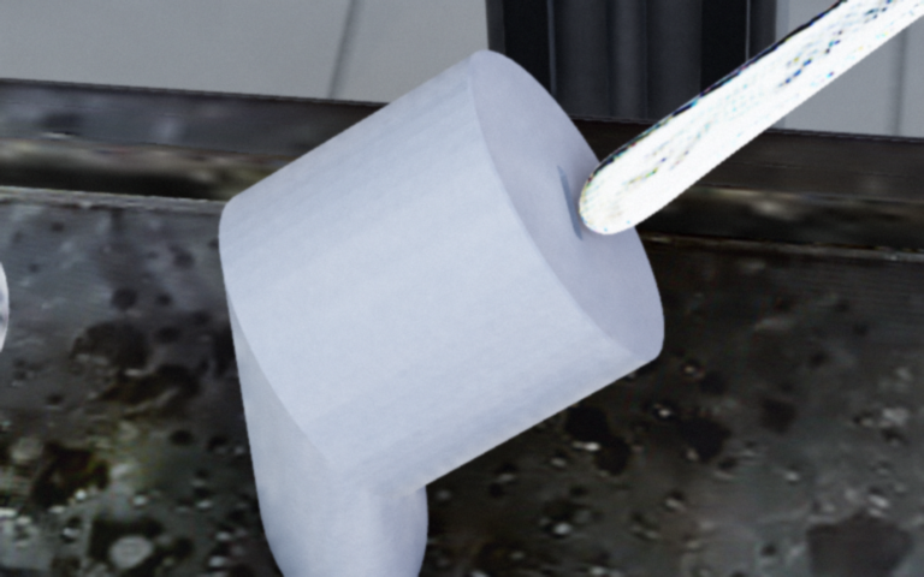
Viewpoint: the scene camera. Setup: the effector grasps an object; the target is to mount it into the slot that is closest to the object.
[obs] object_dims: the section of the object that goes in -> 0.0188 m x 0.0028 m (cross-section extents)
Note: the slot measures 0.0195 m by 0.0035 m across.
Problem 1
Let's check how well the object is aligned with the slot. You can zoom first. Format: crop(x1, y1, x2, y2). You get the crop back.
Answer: crop(524, 0, 924, 400)
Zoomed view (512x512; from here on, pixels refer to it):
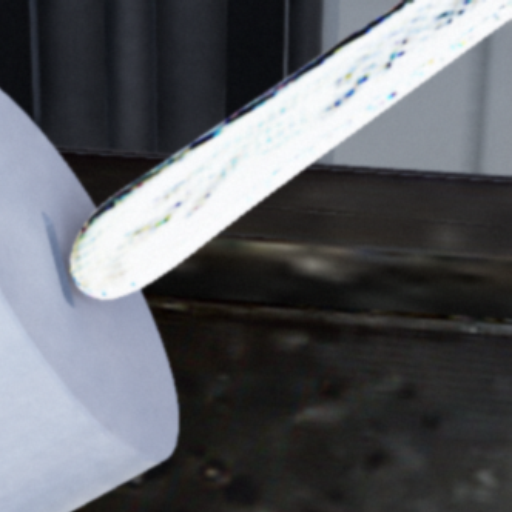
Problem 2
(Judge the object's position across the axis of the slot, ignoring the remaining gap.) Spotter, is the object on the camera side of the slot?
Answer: Yes
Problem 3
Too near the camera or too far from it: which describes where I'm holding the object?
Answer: Too near the camera.
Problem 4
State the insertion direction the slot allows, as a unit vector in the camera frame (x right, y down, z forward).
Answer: [-0.82, 0.47, 0.32]
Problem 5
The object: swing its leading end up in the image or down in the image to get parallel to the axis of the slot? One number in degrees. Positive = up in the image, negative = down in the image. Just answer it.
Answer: 5
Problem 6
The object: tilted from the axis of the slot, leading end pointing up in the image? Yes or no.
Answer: No
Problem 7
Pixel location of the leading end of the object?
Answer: (73,278)
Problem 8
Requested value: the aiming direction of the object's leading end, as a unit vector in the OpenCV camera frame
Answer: [-0.77, 0.53, 0.36]
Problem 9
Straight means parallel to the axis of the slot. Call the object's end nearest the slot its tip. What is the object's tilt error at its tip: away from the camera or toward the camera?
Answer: The tip is off by 2° away from the camera.
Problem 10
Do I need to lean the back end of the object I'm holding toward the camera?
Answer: No.
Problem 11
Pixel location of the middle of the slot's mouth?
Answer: (58,259)
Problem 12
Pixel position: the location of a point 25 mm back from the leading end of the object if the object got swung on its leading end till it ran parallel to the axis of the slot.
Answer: (212,199)
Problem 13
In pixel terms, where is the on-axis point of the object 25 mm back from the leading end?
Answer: (204,189)
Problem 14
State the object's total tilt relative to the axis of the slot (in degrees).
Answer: 5
